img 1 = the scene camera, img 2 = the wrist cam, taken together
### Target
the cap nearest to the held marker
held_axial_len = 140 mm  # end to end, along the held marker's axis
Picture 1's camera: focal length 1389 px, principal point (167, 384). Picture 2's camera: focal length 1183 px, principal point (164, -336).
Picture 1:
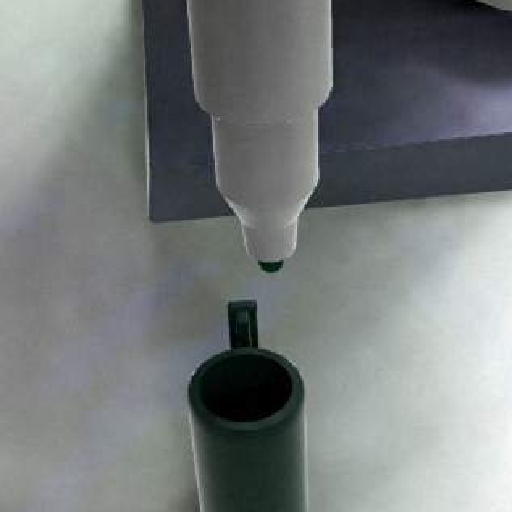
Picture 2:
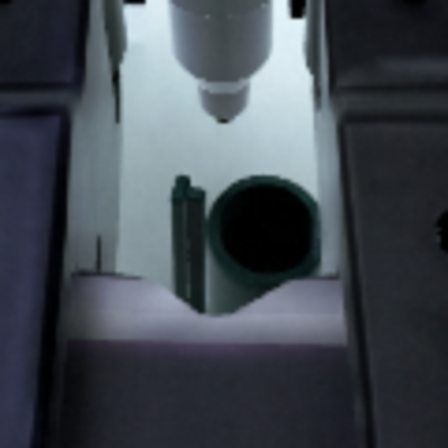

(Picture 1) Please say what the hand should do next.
Shift the held marker 5 mm left and 7 mm toward the camera. Then slide it straight in.

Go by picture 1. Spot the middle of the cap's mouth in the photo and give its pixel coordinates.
(245, 387)

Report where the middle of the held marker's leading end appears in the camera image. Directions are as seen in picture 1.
(271, 269)

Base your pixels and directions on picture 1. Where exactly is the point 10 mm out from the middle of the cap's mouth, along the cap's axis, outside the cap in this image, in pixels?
(241, 338)

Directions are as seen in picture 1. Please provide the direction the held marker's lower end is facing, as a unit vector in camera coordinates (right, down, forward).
[0.09, 0.71, 0.69]

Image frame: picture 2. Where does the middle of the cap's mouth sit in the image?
(266, 227)

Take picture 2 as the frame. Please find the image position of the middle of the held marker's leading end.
(224, 117)

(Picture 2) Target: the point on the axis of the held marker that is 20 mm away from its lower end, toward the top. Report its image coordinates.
(221, 19)

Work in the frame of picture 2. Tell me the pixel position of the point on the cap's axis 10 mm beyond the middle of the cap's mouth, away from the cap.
(267, 185)

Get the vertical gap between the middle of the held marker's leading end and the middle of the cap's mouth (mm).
16 mm

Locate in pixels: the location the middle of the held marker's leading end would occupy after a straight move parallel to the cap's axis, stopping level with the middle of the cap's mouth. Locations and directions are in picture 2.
(225, 188)

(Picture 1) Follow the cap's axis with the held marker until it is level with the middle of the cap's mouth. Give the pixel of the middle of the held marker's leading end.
(275, 352)
